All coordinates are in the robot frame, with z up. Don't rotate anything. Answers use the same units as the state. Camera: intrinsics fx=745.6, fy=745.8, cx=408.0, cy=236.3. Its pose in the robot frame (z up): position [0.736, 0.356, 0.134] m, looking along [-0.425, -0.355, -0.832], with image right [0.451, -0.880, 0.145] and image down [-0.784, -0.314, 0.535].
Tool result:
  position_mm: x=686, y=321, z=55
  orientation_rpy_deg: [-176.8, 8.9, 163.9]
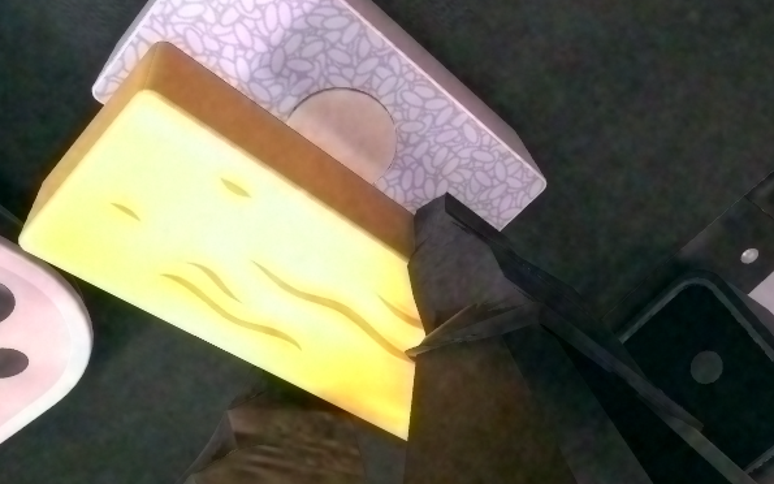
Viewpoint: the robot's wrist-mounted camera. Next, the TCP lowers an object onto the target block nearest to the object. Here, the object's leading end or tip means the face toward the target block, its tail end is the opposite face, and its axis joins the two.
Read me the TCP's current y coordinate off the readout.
321 mm
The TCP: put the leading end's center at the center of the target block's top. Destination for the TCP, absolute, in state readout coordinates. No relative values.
x=690, y=323, z=23
